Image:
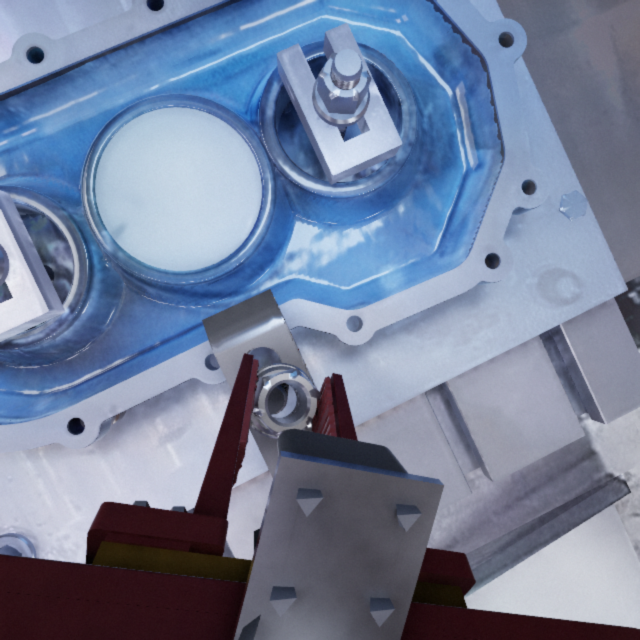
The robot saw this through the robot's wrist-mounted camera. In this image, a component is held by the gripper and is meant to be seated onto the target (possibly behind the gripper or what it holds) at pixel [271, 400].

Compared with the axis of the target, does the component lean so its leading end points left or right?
left

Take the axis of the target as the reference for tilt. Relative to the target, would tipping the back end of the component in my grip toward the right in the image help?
No

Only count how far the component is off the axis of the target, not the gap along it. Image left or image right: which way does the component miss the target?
Image right

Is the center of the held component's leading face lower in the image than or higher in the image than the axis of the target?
higher

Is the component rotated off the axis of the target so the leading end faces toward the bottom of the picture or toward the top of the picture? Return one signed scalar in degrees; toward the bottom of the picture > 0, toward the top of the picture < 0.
8

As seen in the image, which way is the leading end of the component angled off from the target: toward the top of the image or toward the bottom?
bottom

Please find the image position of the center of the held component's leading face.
(279, 399)

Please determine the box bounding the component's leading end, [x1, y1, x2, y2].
[242, 363, 314, 437]

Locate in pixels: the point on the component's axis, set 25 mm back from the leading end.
(288, 403)

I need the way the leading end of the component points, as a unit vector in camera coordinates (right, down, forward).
[-0.23, 0.14, 0.96]

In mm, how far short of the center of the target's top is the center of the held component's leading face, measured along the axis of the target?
Can't tell exactly from nearly end-on: about 0 to 18 mm. A look from the side would help.

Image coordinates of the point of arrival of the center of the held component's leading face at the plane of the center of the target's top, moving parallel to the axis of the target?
(280, 395)

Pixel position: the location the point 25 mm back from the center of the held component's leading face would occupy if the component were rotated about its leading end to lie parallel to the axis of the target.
(276, 412)
